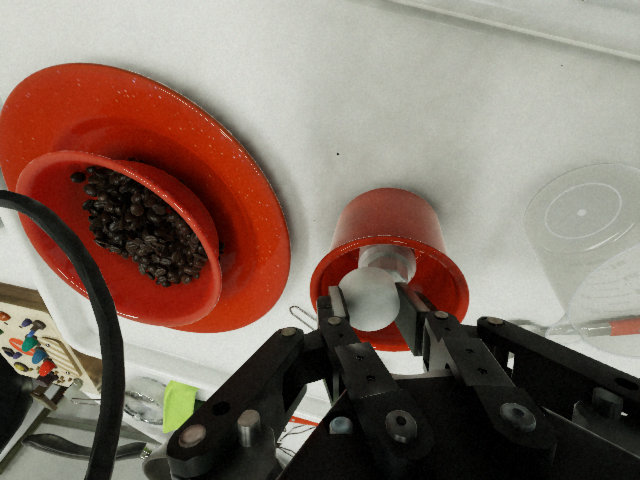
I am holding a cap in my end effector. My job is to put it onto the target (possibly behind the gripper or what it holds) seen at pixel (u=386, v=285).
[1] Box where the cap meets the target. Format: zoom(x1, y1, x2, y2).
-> zoom(310, 180, 460, 330)
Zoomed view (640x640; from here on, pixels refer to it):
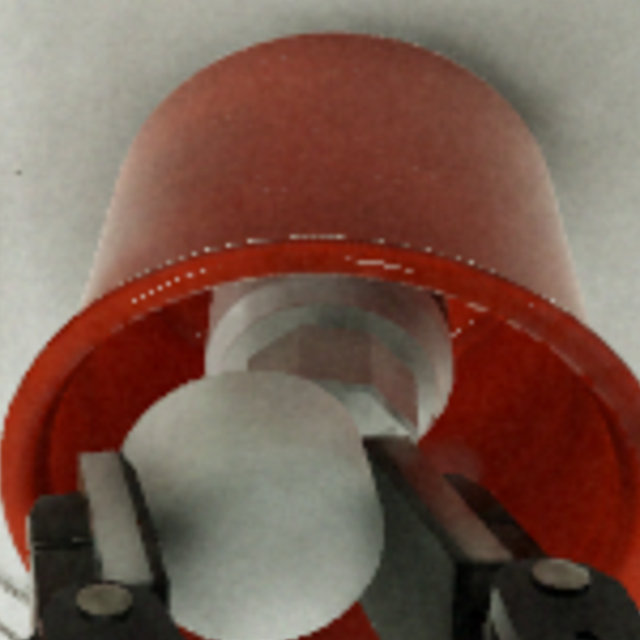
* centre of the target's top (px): (327, 448)
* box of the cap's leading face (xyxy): [113, 369, 363, 573]
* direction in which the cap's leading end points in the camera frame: [-0.06, -0.46, 0.88]
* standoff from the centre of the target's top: 20 mm
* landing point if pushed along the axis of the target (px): (248, 378)
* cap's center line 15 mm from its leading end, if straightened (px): (230, 563)

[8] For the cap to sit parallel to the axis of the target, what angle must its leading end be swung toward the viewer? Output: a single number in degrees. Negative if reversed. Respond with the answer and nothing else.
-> +6

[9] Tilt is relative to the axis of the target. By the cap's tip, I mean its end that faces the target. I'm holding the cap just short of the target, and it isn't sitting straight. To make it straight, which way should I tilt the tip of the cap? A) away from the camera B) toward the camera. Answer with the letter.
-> B

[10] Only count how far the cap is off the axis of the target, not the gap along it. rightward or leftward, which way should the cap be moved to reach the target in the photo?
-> rightward

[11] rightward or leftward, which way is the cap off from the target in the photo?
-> leftward

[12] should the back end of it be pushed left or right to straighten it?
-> left

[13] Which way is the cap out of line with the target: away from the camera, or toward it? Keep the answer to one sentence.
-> It is out of line toward the camera.

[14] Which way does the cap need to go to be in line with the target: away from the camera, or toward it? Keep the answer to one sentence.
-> It needs to go away from the camera.
